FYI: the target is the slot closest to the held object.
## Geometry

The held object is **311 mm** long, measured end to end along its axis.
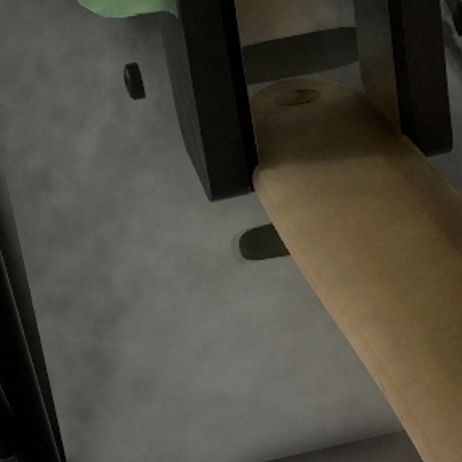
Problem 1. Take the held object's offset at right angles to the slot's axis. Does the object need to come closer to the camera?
Yes.
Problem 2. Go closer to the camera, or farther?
Closer.
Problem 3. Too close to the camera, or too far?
Too far.
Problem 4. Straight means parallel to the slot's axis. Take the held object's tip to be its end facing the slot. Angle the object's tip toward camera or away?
toward
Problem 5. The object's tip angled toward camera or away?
away
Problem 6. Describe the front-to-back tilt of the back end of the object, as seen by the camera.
Leaning toward the camera
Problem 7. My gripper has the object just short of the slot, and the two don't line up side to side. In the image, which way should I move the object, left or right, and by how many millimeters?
Right, 2.9 mm
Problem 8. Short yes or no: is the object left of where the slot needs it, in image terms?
Yes
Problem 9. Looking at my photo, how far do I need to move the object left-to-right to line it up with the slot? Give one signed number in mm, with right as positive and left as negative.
+2.9 mm
